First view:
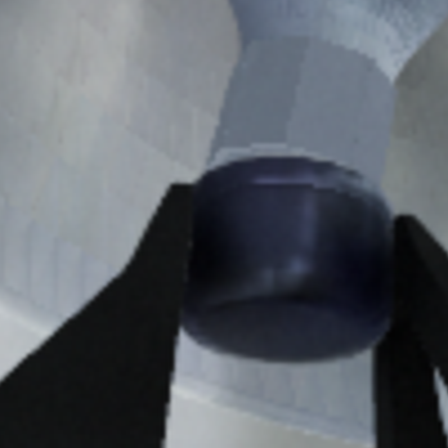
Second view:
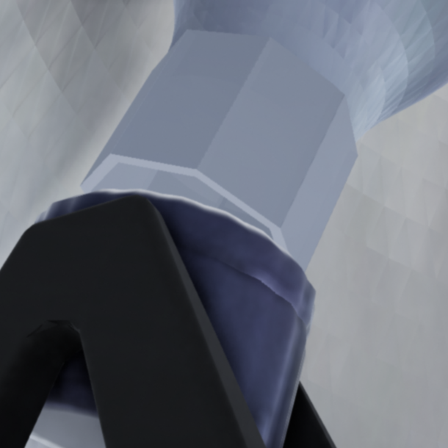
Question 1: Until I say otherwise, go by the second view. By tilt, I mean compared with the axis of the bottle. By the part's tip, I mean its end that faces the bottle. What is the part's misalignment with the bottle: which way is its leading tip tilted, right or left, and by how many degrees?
Left, 10.5 degrees
